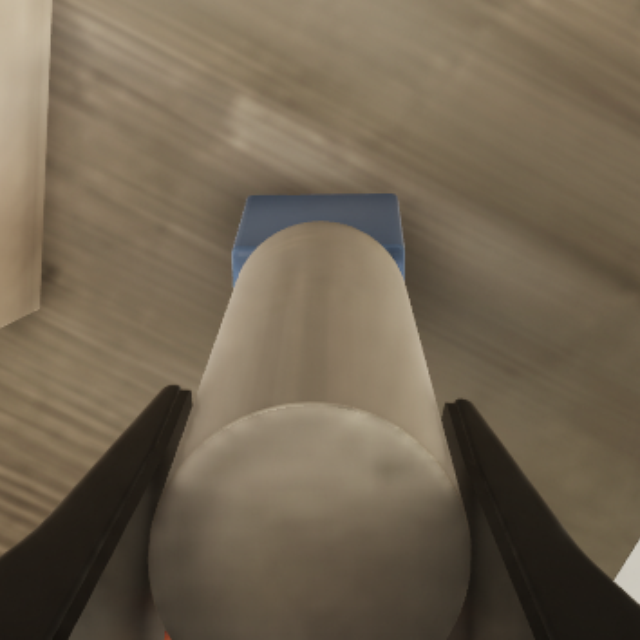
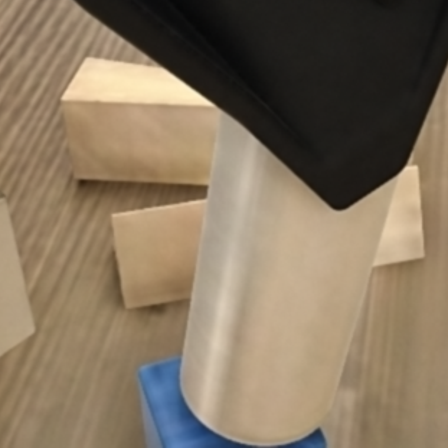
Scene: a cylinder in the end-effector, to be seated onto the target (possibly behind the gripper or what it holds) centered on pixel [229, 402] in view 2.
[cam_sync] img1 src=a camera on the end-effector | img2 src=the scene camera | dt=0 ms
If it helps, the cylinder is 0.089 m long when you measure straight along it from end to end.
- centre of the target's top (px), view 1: (319, 327)
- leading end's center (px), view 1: (320, 307)
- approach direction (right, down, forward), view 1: [-0.02, -0.25, 0.97]
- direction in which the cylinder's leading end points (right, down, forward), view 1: [-0.04, -0.09, 0.99]
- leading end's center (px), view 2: (257, 382)
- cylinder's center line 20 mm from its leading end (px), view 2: (273, 308)
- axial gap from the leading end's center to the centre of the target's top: 4 mm
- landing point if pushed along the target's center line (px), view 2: (257, 395)
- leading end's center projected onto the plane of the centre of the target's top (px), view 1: (321, 297)

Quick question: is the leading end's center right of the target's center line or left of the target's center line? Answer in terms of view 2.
right

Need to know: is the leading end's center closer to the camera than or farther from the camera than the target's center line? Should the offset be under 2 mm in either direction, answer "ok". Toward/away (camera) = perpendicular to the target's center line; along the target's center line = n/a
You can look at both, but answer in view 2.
ok

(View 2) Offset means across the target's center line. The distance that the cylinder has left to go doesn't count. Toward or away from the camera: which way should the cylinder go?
Toward the camera

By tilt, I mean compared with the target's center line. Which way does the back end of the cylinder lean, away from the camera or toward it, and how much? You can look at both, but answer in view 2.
Away from the camera, 1.9 degrees.
